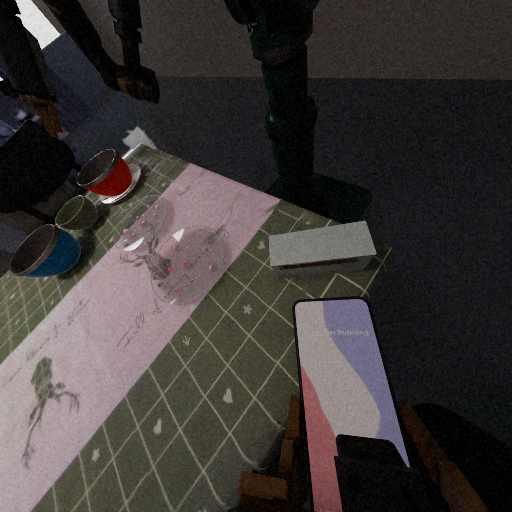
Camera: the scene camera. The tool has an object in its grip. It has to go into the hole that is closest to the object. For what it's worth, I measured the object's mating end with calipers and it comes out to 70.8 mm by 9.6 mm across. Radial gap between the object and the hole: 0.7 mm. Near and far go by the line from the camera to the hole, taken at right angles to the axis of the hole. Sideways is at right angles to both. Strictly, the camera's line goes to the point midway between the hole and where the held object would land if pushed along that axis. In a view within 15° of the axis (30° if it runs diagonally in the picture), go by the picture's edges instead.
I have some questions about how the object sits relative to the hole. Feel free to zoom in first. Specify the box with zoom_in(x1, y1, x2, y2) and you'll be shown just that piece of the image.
zoom_in(200, 220, 450, 470)
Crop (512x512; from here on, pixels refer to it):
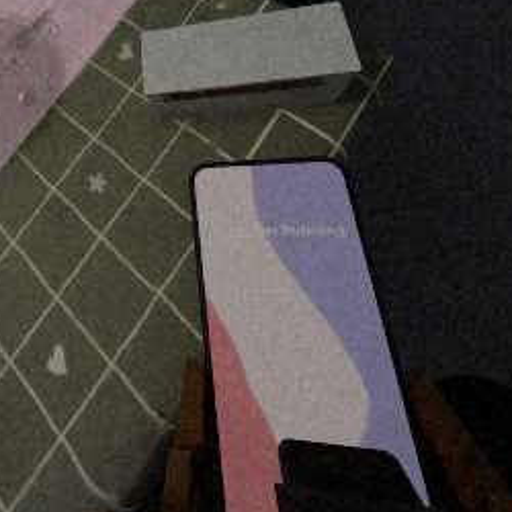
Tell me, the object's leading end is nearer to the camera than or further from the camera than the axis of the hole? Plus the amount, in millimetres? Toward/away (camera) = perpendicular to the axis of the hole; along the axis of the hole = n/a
Unclear from this view: probably between 18.0 mm nearer and 3.0 mm nearer. A closer look or another angle would help.
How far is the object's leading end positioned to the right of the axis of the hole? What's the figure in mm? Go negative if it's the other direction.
5.2
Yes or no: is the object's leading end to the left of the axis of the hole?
no
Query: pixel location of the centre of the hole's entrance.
[238, 90]
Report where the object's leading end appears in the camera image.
[260, 159]
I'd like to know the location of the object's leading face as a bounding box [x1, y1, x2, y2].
[196, 154, 330, 164]
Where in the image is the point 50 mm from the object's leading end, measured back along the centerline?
[281, 277]
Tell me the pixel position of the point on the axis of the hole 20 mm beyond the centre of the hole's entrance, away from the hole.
[243, 125]
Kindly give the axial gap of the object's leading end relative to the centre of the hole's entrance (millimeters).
40.5 mm
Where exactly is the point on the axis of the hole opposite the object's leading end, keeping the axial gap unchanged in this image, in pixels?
[249, 163]
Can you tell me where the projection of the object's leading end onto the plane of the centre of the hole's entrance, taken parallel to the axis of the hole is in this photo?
[247, 83]
